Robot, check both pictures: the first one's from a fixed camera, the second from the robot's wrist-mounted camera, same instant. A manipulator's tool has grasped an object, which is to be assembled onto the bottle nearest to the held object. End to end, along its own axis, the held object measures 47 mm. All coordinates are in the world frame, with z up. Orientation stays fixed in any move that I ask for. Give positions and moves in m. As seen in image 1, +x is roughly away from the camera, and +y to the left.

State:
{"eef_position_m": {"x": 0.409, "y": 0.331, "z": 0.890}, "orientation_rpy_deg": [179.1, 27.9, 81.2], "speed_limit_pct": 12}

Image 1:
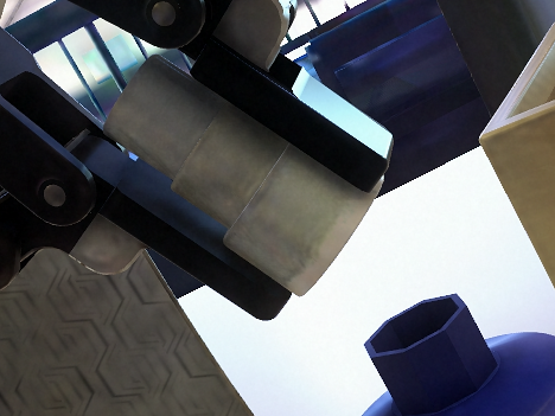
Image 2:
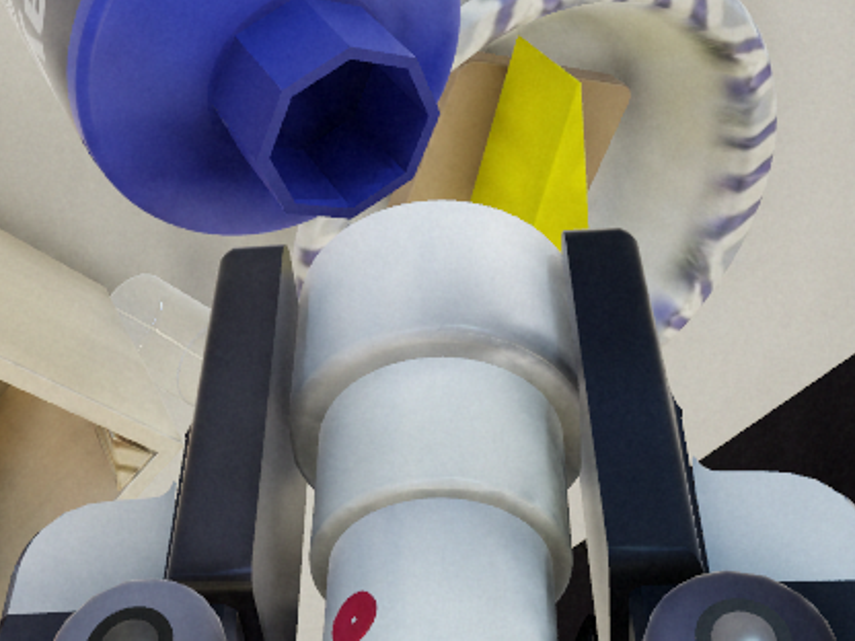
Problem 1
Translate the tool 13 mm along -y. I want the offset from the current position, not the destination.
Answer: {"x": 0.000, "y": -0.013, "z": 0.000}
